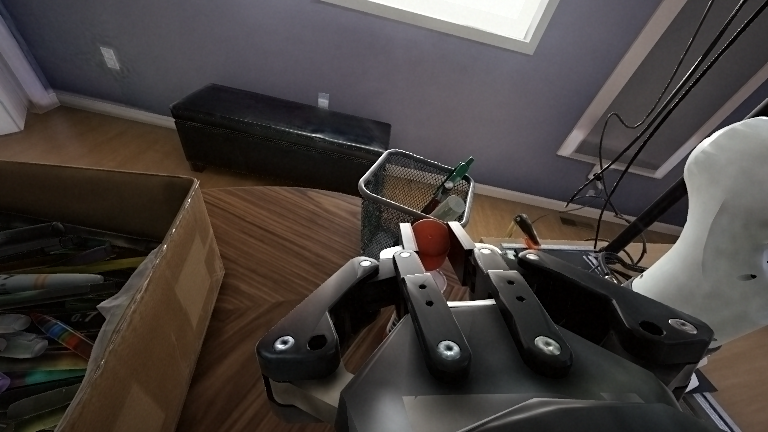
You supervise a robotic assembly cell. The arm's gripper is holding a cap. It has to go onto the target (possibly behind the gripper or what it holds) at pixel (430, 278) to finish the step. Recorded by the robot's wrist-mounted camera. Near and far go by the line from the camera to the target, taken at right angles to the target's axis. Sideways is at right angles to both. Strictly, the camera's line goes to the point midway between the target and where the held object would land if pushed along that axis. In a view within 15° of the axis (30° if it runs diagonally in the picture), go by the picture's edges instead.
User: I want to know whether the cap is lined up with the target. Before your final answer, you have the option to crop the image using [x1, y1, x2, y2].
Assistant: [380, 210, 480, 310]
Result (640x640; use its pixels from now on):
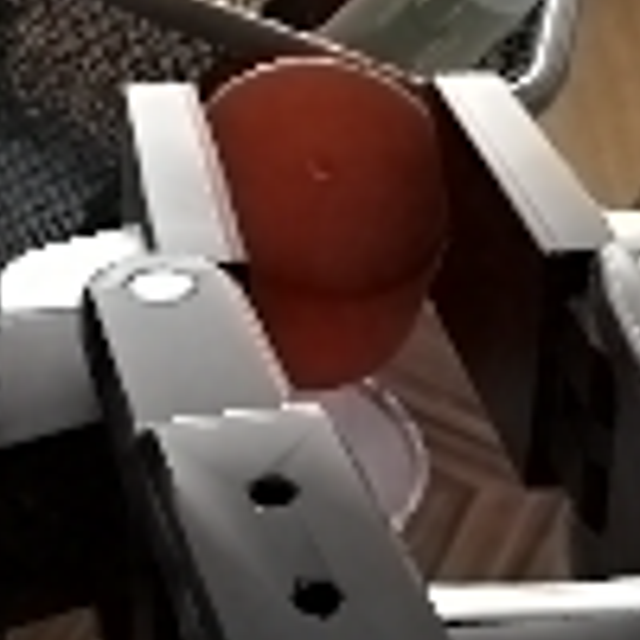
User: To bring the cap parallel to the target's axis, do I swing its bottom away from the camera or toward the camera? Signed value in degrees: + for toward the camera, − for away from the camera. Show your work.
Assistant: Bottom at x=293, y=275
20 mm back along its center line: x=320, y=175
If it were straight, that would be at x=358, y=138
The difference has a component of 41.9 px toward the camera
At about 6.83 px/mm, that's 41.9 / 6.83 = 6.1 mm
Its top leans asin(6.1 / 20) = 18° that way, so its bottom points away from the camera
So: +18
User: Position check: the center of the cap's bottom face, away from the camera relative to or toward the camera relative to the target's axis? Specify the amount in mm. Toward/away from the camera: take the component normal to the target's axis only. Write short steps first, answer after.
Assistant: Bottom at x=293, y=275, target at x=323, y=440
Gap along the axis ≈ 18.7 mm
Pushed straight on, it lands at x=239, y=386
Its miss has a component of 7.3 px away from the camera
Scale that way ≈ 6.91 px/mm
Offset = 7.3 / 6.91 = 1.1 mm
So: away, 1.1 mm
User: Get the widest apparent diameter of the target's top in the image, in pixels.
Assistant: 223 px
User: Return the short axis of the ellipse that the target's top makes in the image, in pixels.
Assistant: 161 px
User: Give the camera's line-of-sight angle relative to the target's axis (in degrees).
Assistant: 42°
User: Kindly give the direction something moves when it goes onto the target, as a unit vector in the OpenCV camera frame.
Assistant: [-0.21, 0.74, 0.64]
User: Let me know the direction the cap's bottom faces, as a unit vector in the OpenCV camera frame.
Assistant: [0.00, 0.57, 0.82]
